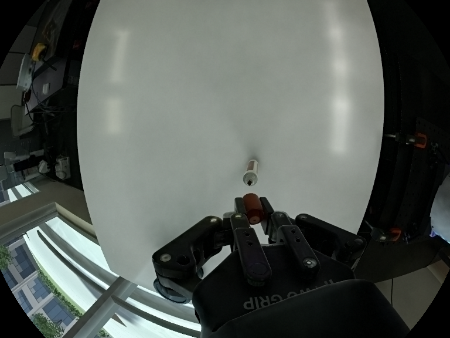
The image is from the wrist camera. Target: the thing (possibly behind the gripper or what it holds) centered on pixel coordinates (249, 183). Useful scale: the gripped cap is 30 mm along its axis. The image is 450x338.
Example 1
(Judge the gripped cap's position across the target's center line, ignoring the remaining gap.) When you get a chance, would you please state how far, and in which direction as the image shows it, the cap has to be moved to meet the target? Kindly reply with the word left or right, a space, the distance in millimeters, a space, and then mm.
left 3.9 mm
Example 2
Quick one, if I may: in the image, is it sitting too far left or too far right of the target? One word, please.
right
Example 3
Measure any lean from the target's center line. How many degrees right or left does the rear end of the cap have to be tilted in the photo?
13° left.
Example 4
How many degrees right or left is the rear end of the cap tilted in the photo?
13° right.
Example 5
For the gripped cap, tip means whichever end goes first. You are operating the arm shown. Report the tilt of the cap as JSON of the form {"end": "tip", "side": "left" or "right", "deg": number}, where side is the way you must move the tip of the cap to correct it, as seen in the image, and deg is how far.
{"end": "tip", "side": "right", "deg": 13}
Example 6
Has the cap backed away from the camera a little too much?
Yes
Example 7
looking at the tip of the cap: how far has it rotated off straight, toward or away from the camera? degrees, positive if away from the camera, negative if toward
-9°
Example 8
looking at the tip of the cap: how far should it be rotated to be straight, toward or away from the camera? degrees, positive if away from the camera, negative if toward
+9°
